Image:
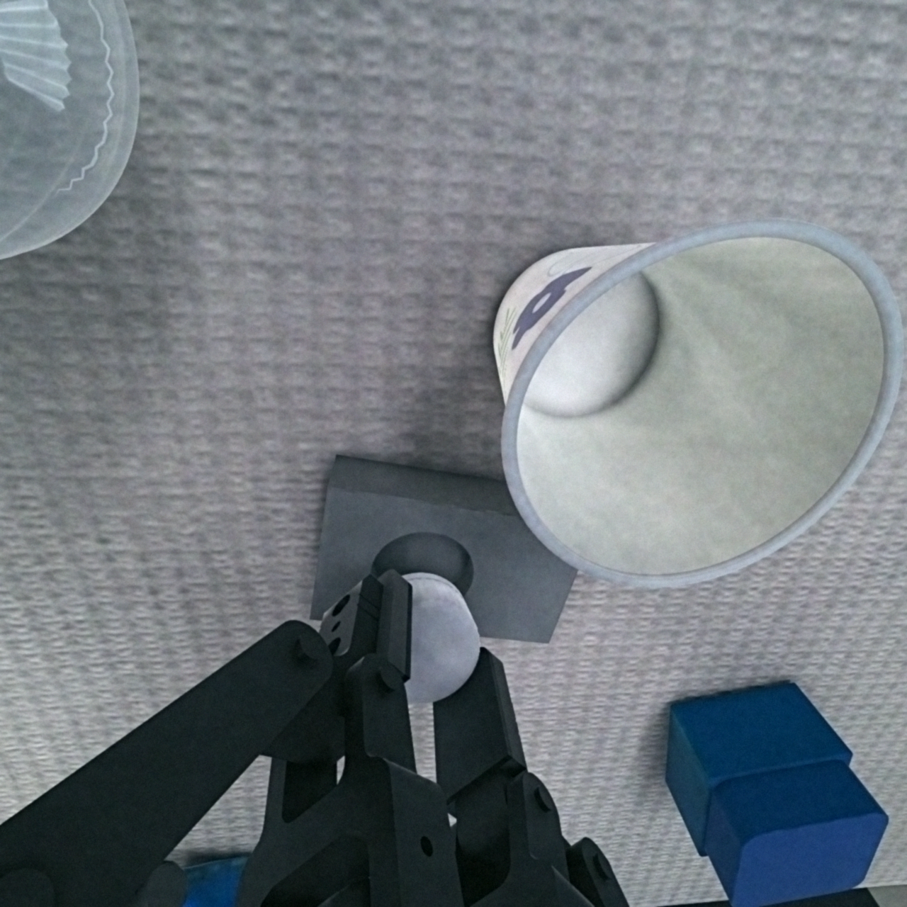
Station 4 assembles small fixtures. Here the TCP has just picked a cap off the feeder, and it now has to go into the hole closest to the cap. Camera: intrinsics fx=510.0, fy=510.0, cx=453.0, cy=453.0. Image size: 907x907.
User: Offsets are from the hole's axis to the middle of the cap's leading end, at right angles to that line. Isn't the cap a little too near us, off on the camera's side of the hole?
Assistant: No

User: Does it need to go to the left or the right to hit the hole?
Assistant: right

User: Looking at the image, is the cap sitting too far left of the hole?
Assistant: Yes

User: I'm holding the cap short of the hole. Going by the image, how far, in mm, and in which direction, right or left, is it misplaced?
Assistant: 2.7 mm, left

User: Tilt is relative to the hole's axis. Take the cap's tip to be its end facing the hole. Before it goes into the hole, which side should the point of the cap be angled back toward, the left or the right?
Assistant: It should be angled back toward the right.

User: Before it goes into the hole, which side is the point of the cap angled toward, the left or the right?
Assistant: It's angled toward the left.

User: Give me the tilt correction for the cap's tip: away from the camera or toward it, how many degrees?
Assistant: Toward the camera, 15°
